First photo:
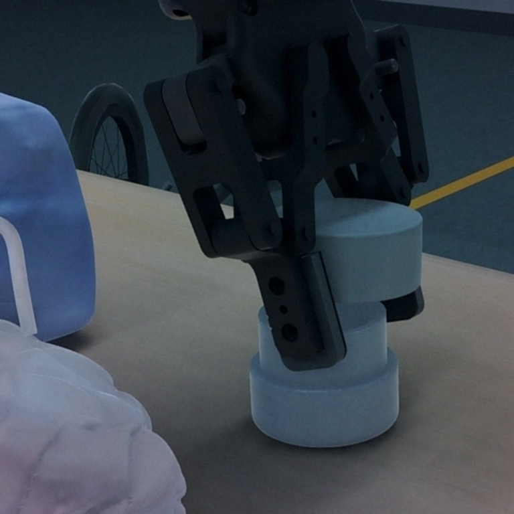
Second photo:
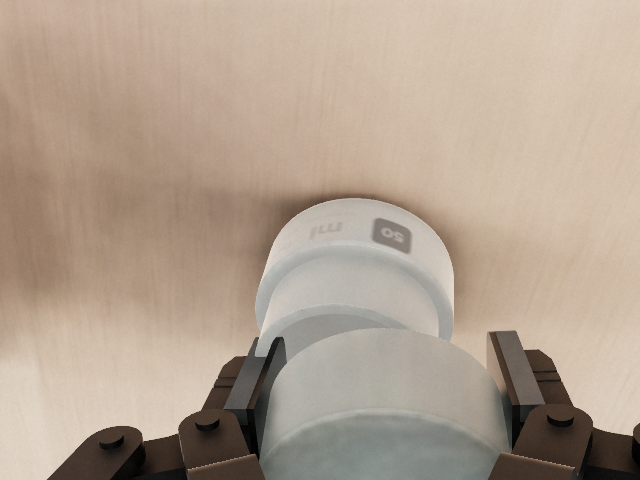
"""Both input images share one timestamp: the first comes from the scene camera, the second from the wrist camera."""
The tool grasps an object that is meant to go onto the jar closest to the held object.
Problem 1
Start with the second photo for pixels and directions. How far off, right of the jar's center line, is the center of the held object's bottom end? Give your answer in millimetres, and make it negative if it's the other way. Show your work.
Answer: Leading end at x=384, y=413, jar at x=344, y=374
Gap along the axis ≈ 8.7 mm
Pushed straight on, it lands at x=386, y=385
Its miss has a component of 43.5 px right
Scale that way ≈ 4.19 px/mm
Offset = 43.5 / 4.19 = 10.4 mm
=> 10.4

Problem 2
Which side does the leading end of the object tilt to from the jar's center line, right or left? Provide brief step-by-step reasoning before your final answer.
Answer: Leading end at x=384, y=413
10 mm back along its center line: x=384, y=448
If it were straight, that would be at x=380, y=448
The difference has a component of 3.3 px right
At about 4.58 px/mm, that's 3.3 / 4.58 = 0.7 mm
Its rear end leans asin(0.7 / 10) = 4° that way, so its leading end points left
=> left

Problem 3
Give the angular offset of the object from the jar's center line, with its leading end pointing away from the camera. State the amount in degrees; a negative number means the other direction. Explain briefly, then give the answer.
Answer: If it were straight, the object would be seen about 49° from end-on
It's seen about 49° from end-on
Its rear end leans 49 - 49 = 0°
=> 0

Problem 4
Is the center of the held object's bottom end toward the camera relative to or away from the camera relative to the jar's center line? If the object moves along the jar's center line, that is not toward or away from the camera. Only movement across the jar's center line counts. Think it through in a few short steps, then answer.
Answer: The second photo: leading end at x=384, y=413, jar at x=344, y=374
The first photo: leading end at x=343, y=280, jar at x=321, y=311
Let g be the gap along the axis, d the offset away from the second photo's camera, and s the offset to the right in the second photo
s ≈ 10.4 mm
In the second photo it looks 7.2 mm out along the axis: 0.73 g + 0.68 d - 0.03 s = 7.2
In the first photo it looks 10.6 mm out along the axis: 0.93 g - 0.23 d + 0.28 s = 10.6
Solving: g = 8.7 mm, d = 1.7 mm
=> away
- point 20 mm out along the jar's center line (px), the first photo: x=320, y=256
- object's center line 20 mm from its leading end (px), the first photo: x=344, y=224
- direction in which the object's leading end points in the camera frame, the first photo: [0.01, 0.96, 0.27]
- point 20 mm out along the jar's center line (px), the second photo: x=333, y=441
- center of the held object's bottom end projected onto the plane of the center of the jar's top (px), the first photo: x=344, y=303
